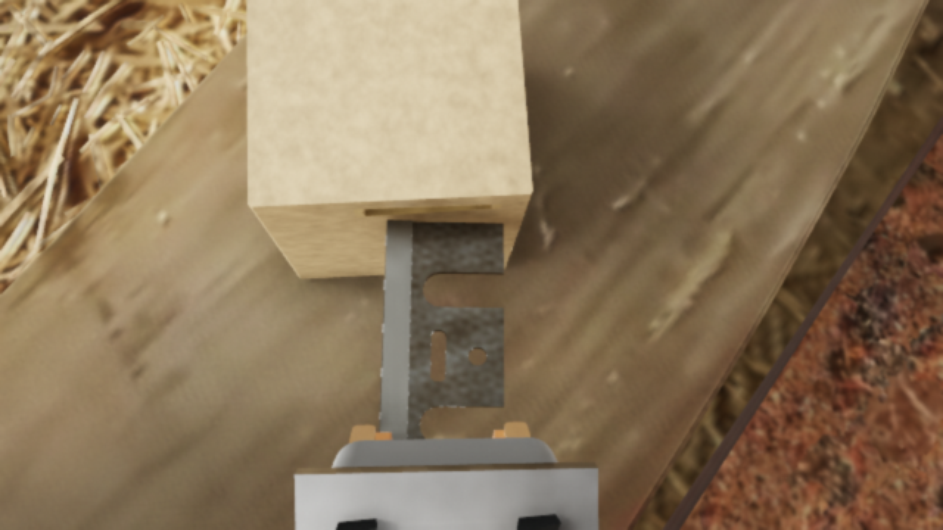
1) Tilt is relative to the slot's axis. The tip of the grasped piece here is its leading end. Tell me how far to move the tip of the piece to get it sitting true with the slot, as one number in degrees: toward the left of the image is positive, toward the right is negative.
3.9°
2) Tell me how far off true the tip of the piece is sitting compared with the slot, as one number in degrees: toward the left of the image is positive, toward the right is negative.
-3.9°
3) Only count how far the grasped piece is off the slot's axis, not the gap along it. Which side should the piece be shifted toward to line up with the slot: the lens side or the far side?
the lens side
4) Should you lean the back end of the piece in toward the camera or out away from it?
away
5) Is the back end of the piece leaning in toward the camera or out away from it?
toward
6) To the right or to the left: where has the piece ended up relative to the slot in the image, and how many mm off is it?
To the right, 3 mm
